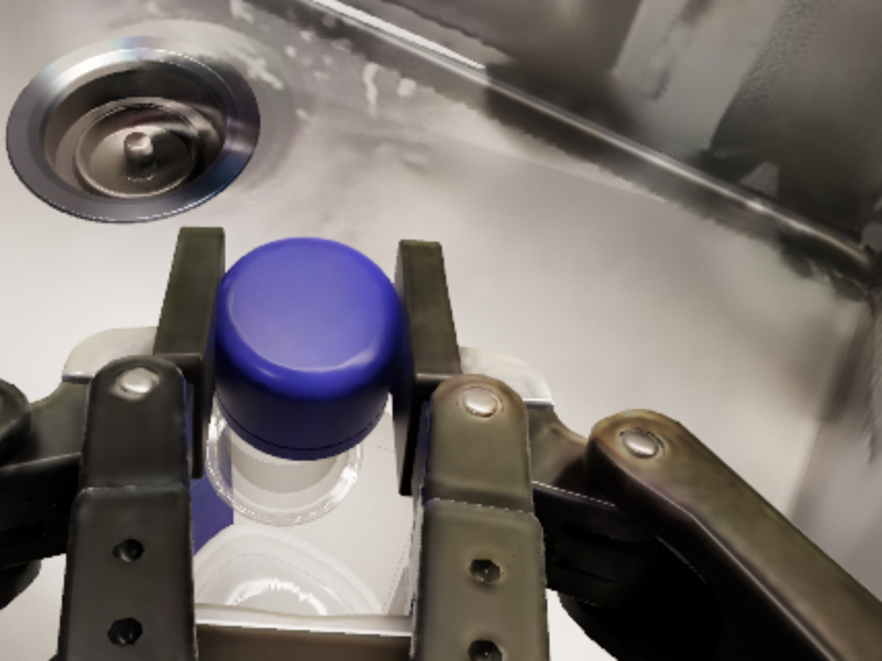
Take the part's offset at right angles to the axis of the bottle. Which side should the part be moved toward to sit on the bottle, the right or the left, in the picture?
left
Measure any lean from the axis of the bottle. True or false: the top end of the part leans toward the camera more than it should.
False
